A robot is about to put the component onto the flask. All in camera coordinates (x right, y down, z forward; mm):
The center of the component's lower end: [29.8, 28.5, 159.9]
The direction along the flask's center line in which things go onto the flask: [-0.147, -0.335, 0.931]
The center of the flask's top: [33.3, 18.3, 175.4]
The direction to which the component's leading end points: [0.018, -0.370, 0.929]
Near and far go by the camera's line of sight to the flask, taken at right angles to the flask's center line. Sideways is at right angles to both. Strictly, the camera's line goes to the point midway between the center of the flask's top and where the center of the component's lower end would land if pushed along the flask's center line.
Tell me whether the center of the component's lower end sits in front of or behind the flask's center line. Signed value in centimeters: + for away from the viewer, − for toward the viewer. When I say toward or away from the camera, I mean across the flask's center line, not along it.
0.01
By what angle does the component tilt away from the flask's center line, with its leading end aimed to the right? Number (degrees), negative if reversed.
8.9
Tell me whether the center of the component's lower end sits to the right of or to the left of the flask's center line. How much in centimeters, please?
Left, 0.75 cm
